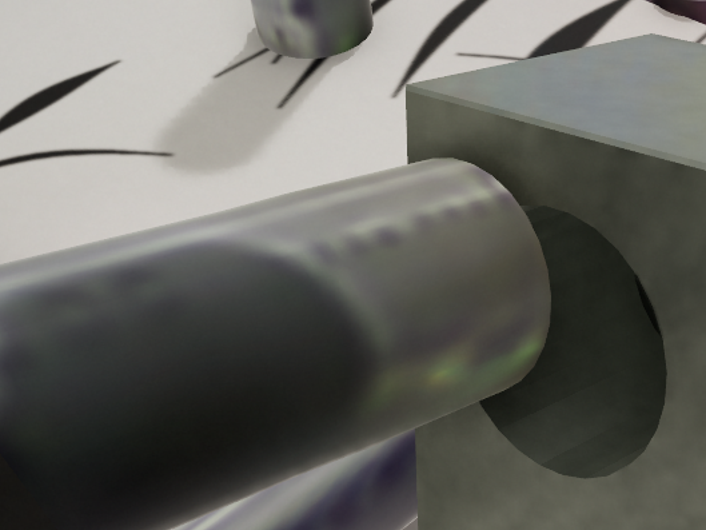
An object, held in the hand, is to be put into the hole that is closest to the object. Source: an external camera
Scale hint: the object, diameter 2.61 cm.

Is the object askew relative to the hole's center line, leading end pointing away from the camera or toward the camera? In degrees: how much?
away, 1.1°
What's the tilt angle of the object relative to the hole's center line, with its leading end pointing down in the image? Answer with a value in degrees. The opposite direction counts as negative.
0.8
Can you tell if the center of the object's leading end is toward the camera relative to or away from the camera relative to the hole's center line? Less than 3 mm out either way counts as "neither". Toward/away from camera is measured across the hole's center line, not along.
away
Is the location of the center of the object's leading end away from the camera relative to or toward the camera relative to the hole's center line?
away
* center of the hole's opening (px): [553, 346]
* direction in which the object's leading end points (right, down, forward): [0.61, -0.35, 0.71]
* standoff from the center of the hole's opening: 3 mm
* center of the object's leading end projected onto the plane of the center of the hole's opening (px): [479, 272]
